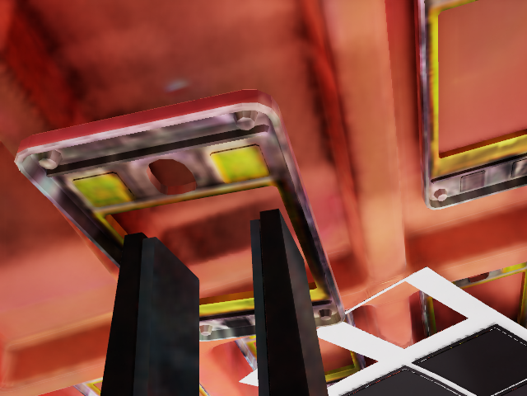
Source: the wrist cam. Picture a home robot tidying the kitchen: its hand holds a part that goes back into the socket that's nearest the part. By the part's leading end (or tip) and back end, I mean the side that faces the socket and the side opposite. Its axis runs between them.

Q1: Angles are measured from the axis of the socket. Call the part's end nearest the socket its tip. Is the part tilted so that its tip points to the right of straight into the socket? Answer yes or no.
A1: yes
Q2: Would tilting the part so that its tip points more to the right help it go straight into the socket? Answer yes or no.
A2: no
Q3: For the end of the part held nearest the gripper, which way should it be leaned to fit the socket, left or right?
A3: right
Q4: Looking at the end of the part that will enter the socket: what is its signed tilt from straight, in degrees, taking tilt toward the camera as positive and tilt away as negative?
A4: 8°
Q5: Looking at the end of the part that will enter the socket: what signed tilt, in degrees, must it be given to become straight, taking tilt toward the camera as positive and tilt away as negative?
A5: -8°
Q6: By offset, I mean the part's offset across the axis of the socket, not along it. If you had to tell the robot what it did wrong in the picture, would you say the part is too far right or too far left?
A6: I'd say it's too far left.
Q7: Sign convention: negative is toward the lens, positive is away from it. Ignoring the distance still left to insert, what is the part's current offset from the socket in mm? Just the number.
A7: 2.3
